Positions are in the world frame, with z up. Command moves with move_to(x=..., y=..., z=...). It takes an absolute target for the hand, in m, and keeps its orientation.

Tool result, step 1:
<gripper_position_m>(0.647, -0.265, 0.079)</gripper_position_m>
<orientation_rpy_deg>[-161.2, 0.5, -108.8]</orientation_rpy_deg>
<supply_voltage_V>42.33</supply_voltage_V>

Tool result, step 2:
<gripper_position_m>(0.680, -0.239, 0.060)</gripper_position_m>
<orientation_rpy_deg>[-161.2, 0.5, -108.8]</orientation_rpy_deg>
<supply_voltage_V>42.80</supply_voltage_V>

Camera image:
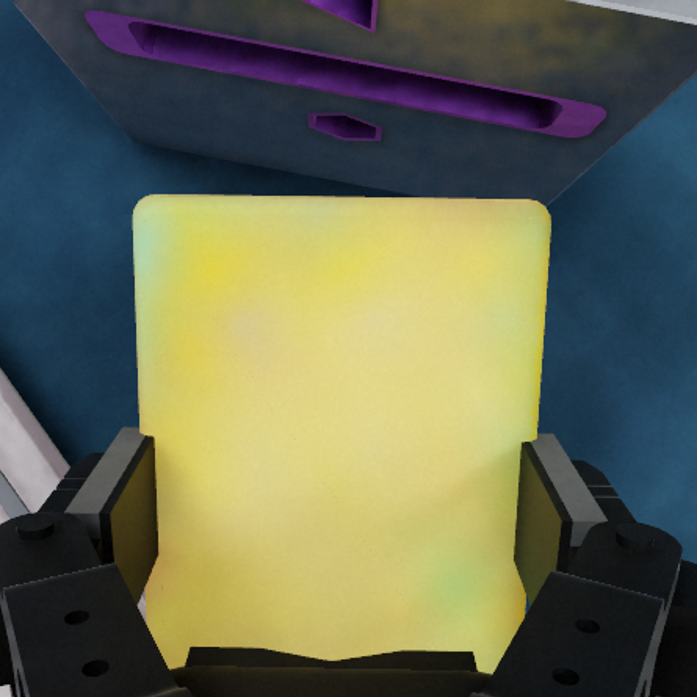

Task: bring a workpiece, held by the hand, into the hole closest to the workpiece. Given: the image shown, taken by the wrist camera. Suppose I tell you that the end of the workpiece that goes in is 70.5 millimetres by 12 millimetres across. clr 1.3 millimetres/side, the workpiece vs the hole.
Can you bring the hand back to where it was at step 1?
move_to(x=0.647, y=-0.265, z=0.079)

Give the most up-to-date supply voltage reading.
42.80 V

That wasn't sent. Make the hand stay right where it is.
move_to(x=0.680, y=-0.239, z=0.060)
